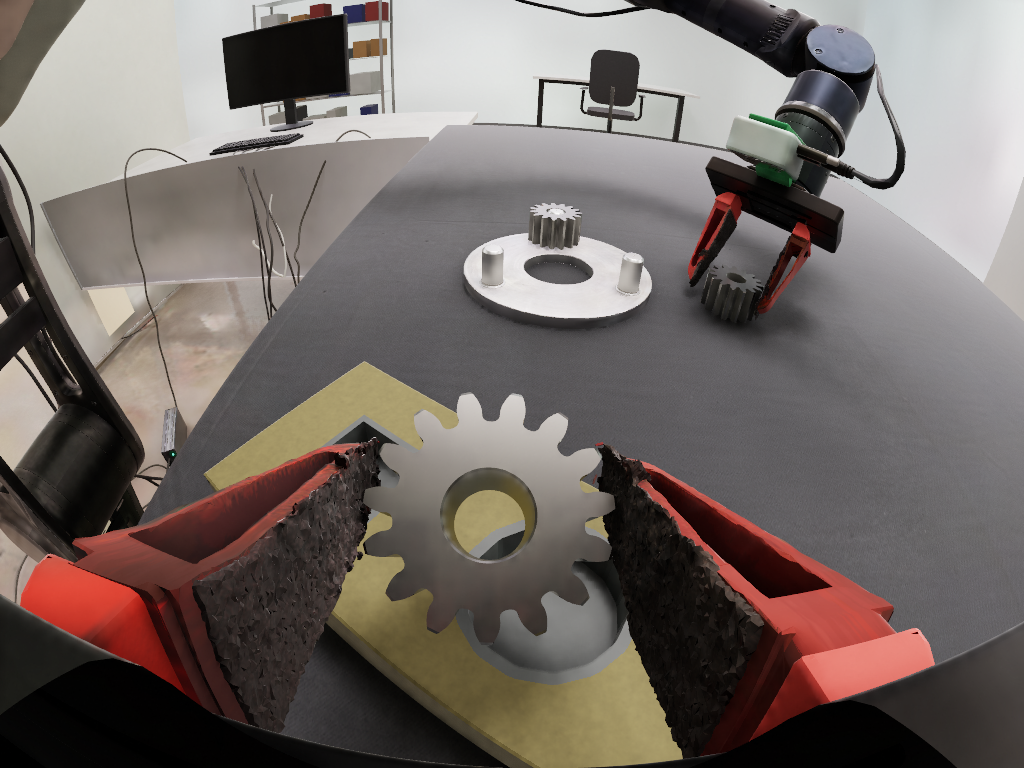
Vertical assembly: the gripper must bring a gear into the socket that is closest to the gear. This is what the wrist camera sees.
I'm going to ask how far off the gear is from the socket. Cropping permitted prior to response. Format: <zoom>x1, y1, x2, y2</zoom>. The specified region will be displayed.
<zoom>160, 218, 710, 768</zoom>
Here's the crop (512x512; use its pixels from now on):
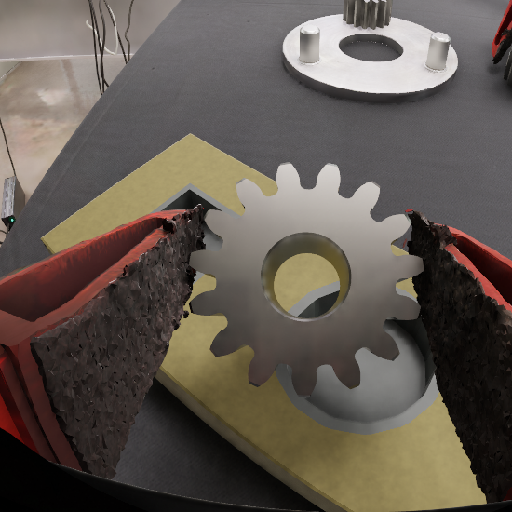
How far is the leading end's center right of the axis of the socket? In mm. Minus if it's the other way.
-16
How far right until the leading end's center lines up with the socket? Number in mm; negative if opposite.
16
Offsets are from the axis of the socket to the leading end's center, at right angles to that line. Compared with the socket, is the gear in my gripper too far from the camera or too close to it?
It's too close to the camera.
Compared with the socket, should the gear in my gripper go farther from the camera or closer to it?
It should go farther from the camera.
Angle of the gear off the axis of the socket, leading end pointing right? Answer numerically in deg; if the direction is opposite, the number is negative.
-4
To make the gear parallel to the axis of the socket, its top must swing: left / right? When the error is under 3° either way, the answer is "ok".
Left
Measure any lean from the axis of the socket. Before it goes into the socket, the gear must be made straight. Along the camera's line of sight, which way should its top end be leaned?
Away from the camera
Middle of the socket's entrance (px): (362, 350)
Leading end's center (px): (306, 285)
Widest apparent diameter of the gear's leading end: 183 px
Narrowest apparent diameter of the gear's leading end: 179 px
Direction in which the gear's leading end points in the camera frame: [-0.04, 0.35, 0.94]
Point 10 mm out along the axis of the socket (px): (365, 335)
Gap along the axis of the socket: 36 mm
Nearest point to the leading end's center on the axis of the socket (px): (377, 284)
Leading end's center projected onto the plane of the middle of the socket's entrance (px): (307, 352)
